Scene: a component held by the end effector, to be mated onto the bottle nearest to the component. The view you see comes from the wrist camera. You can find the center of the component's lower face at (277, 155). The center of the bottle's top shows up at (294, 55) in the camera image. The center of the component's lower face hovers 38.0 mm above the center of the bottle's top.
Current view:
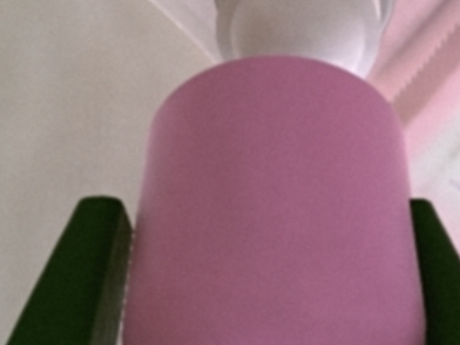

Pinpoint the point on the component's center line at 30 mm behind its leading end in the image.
(276, 325)
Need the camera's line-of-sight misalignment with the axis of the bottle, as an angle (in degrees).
22°
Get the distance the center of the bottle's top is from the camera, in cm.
18.5 cm
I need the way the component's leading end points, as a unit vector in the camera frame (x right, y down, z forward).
[-0.07, -0.67, 0.74]
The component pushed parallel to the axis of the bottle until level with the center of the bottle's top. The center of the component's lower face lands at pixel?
(293, 56)
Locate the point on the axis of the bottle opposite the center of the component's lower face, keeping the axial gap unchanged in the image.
(279, 154)
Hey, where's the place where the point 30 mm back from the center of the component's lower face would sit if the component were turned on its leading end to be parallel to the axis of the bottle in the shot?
(259, 272)
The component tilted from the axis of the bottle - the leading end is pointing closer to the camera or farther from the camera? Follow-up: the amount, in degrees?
closer, 16°
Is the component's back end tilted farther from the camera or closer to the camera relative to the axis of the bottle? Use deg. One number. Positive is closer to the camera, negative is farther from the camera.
-16
